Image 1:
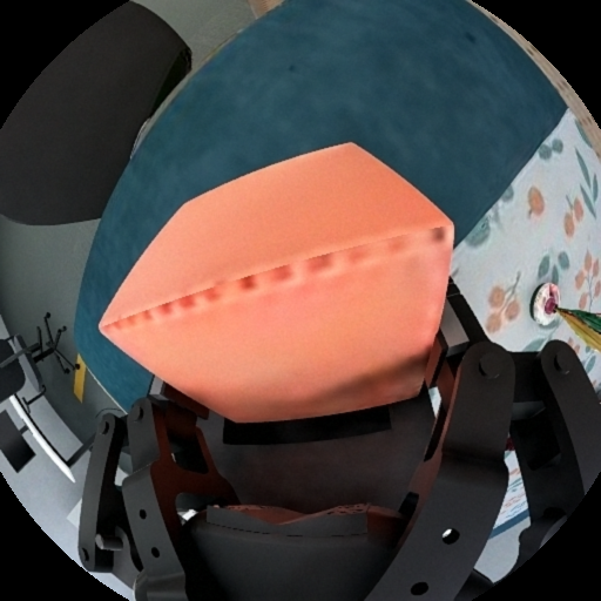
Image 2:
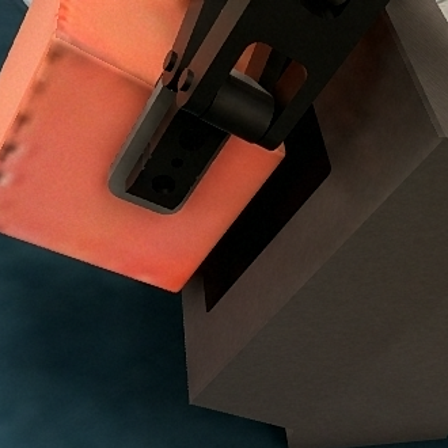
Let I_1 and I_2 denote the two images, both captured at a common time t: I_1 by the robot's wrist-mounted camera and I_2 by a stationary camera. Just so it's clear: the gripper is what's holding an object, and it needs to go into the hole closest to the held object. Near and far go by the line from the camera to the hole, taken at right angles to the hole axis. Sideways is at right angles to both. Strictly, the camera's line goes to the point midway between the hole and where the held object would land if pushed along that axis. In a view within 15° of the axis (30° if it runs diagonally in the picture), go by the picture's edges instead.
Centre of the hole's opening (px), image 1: (297, 369)
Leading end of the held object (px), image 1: (316, 343)
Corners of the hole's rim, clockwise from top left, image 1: (236, 326), (364, 295), (396, 428), (222, 444)
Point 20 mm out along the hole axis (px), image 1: (280, 347)
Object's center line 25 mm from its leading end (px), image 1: (297, 307)
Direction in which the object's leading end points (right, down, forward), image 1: [0.31, 0.66, 0.69]
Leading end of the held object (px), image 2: (220, 160)
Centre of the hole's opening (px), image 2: (250, 172)
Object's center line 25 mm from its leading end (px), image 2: (153, 128)
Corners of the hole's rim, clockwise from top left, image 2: (292, 35), (332, 171), (206, 314), (192, 173)
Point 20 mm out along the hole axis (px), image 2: (198, 147)
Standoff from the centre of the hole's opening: 6.2 mm
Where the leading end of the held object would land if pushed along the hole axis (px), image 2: (235, 167)
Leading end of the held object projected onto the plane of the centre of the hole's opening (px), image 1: (319, 350)
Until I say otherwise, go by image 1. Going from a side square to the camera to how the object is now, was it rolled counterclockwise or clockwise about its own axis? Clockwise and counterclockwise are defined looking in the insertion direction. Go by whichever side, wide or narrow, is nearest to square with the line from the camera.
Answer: Clockwise
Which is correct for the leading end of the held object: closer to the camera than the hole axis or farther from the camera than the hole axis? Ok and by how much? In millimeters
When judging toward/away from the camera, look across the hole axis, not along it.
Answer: 1.8 mm farther
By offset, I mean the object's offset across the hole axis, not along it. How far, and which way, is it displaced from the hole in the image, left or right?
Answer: 13.0 mm right
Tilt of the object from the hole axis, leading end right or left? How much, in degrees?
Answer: 1° left
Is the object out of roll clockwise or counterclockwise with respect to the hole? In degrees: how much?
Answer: 0°
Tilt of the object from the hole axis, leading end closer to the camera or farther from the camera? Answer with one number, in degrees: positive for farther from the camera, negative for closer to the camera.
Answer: 0
